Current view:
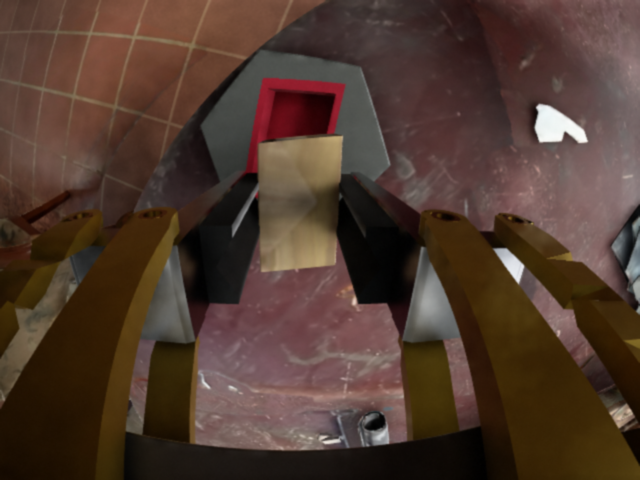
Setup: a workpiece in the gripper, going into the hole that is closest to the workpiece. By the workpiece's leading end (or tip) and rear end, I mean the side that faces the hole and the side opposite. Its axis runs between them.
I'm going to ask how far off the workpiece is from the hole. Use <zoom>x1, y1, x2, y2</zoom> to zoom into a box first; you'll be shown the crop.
<zoom>170, 30, 450, 310</zoom>
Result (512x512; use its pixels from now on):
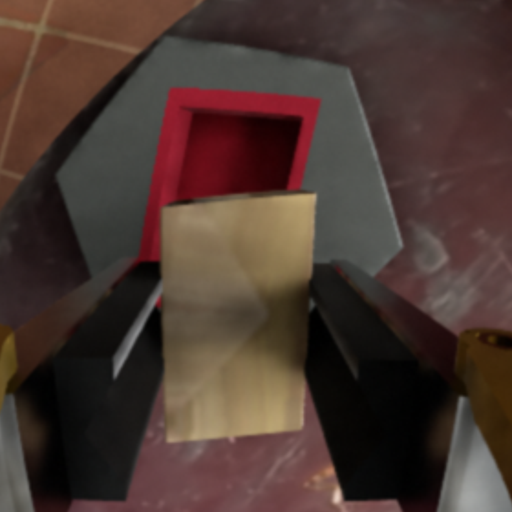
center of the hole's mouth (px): [220, 203]
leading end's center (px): [234, 294]
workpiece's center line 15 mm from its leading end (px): [234, 309]
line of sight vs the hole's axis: 12.0°
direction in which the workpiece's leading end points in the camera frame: [-0.07, -0.36, 0.93]

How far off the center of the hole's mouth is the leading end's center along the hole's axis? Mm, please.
Unclear from nearly end-on: probably 20 to 37 mm. A look from the side would settle it.
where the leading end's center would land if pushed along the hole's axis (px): [250, 275]
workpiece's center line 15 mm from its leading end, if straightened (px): [223, 308]

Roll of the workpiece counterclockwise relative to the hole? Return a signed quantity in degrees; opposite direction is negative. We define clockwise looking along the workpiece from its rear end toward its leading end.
+10.2

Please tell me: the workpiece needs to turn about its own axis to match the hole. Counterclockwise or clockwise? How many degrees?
10.2° clockwise

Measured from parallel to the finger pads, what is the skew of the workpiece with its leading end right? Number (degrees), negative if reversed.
-0.1

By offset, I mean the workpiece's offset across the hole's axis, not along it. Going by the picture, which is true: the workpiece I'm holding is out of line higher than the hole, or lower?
lower

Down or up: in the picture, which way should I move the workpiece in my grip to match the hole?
up

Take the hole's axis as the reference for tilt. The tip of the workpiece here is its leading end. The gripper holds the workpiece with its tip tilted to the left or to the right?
The tip is tilted to the left.

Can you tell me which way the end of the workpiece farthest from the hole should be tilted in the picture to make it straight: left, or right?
Left
